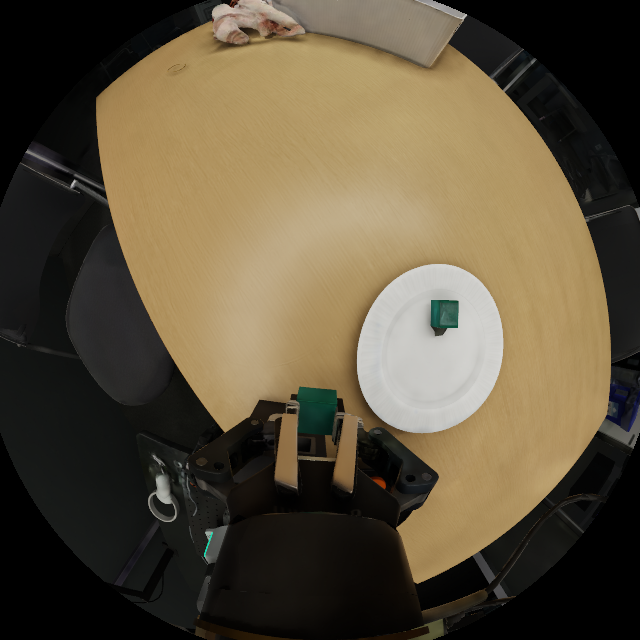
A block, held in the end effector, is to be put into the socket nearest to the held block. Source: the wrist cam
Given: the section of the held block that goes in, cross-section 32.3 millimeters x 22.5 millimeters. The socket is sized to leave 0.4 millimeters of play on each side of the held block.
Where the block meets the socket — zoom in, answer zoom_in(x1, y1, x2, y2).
zoom_in(250, 350, 370, 470)
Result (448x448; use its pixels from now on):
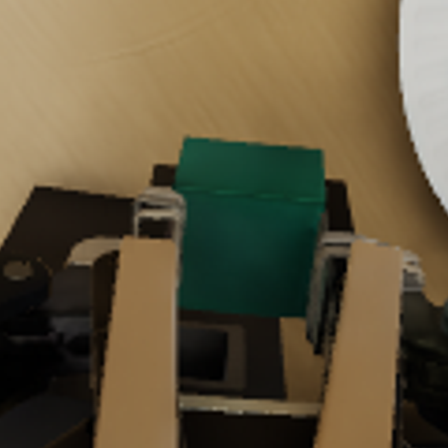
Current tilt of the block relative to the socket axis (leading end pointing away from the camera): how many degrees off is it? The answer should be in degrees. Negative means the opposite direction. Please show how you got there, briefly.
Leading end at [239, 284]
30 mm back along its center line: [249, 181]
If it were straight, that would be at [252, 171]
The difference has a component of 8.7 px nearer to the camera
At about 1.75 px/mm, that's 8.7 / 1.75 = 5.0 mm
Its back end leans asin(5.0 / 30) = 10° that way, so its leading end points further from the camera
Answer: 10
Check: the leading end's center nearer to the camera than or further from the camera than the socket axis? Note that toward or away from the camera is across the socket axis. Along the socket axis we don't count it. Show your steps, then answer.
Leading end at [239, 284], socket at [162, 349]
Gap along the axis ≈ 24.0 mm
Pushed straight in, it lands at [229, 364]
Its miss has a component of 8.2 px nearer to the camera
Scale that way ≈ 2.22 px/mm
Offset = 8.2 / 2.22 = 3.7 mm
Answer: Nearer
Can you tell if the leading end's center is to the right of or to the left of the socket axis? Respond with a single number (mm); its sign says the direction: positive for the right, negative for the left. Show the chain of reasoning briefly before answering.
Leading end at [239, 284], socket at [162, 349]
Gap along the axis ≈ 24.0 mm
Pushed straight in, it lands at [229, 364]
Its miss has a component of 68.1 px to the right
Scale that way ≈ 4.03 px/mm
Offset = 68.1 / 4.03 = 16.9 mm
Answer: 16.9
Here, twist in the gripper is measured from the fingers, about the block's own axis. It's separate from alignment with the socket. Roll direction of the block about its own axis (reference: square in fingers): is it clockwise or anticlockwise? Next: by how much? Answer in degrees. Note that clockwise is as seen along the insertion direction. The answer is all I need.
Clockwise, 2°
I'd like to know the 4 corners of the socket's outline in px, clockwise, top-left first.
[103, 317], [228, 331], [227, 382], [90, 366]
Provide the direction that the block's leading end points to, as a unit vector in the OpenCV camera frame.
[-0.09, 0.97, 0.24]
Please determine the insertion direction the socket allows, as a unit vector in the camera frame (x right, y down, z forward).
[-0.11, 0.99, 0.07]
